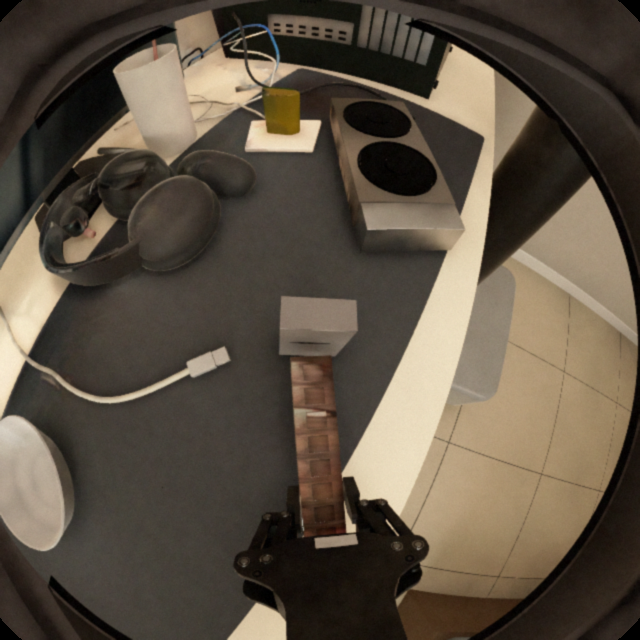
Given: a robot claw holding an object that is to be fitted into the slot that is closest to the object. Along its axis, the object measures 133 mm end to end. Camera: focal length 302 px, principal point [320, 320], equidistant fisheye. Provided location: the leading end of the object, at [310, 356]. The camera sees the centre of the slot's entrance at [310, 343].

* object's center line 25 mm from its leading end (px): [313, 393]
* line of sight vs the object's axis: 77°
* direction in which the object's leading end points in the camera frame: [-0.08, -0.94, 0.34]
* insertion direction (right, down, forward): [0.00, -0.95, 0.32]
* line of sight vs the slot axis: 76°
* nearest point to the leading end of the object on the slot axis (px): [310, 355]
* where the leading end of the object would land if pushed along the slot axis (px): [310, 344]
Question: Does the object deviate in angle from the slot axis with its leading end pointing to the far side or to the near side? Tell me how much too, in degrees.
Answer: far side, 1°
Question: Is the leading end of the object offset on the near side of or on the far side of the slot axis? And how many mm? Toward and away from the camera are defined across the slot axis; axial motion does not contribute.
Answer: Hard to tell from this view: somewhere between 1.0 mm to the near side and 11.0 mm to the far side. I'd look again from closer, or from another side.
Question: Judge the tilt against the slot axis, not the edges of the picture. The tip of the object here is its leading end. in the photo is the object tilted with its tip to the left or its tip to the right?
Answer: left
